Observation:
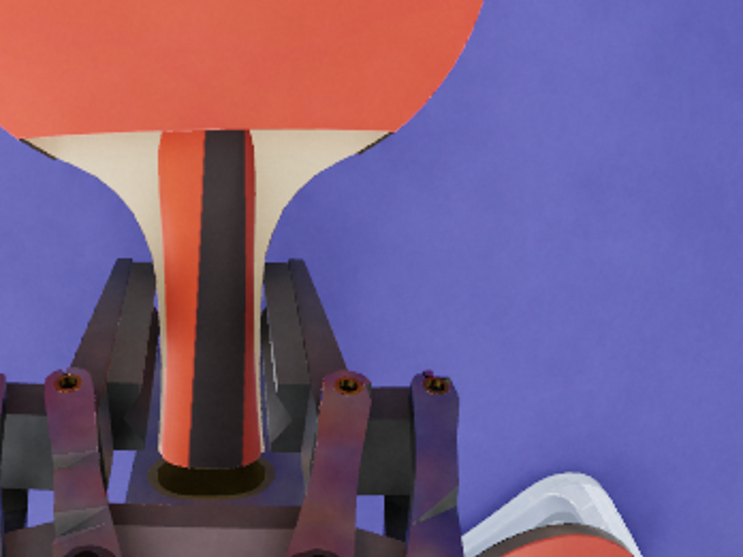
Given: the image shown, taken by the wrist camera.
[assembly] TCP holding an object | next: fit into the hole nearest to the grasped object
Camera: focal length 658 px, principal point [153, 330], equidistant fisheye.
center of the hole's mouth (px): [211, 473]
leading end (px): [211, 447]
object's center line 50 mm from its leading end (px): [209, 310]
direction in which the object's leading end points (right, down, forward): [0.05, 0.89, 0.46]
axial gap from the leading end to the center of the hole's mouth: 10.3 mm
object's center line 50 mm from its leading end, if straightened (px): [206, 303]
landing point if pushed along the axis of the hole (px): [211, 473]

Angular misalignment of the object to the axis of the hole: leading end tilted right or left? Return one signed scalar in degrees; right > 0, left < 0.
-1

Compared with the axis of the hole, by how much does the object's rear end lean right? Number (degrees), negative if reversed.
+1

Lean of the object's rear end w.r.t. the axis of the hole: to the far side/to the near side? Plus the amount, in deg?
near side, 6°

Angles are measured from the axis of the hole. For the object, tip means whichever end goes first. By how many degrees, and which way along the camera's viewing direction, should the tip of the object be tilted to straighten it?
6° toward the camera

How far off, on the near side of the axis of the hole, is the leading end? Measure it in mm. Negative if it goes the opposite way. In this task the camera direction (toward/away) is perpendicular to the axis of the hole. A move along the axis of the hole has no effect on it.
-0.1
